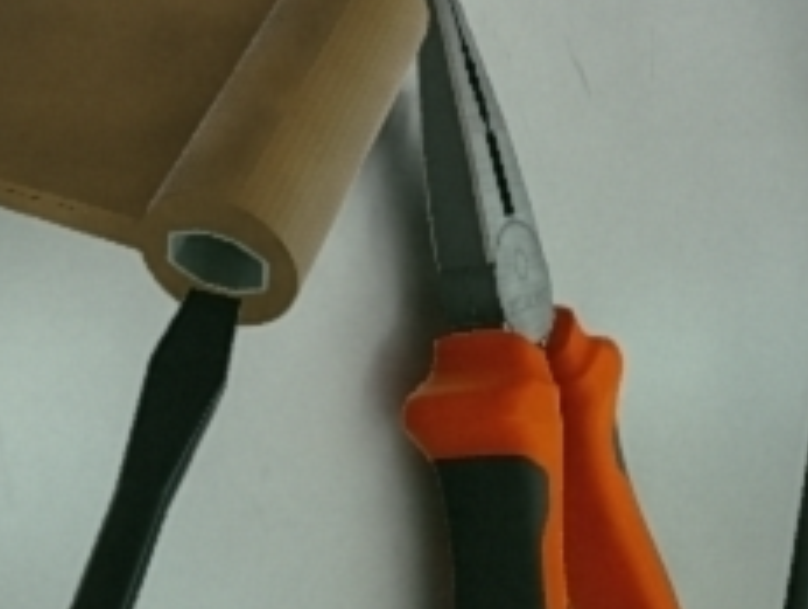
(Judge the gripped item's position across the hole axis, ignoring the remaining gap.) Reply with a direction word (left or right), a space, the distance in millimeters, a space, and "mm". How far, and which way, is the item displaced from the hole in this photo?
right 1.4 mm

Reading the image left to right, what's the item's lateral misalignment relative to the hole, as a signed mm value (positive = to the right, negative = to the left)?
+1.4 mm

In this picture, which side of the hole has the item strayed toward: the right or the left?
It has strayed toward the right.

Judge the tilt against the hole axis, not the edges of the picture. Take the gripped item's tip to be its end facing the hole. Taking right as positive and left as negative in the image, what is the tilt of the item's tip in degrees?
-6.6°

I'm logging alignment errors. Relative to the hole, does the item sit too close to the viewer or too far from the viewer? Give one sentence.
It sits too close to the viewer.

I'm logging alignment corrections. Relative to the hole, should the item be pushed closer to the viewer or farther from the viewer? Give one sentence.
It should be pushed farther from the viewer.
